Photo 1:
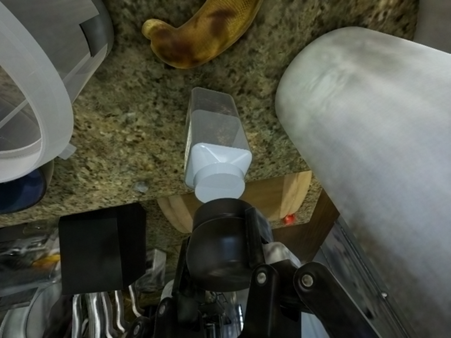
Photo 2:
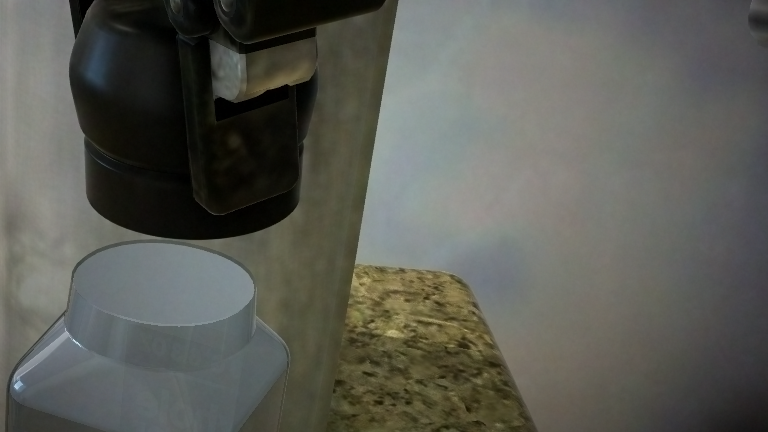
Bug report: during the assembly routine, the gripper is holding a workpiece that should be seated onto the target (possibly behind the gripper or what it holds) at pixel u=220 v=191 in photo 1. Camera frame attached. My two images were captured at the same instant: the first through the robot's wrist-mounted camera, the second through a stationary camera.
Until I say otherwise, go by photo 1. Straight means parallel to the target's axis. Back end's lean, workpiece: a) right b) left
b
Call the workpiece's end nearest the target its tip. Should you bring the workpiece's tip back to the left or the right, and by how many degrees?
The left, 3°
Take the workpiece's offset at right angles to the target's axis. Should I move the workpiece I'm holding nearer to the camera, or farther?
I should move it nearer.
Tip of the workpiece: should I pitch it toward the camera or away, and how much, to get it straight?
Toward, 4°
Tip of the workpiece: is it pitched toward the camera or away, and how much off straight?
Away, 4°
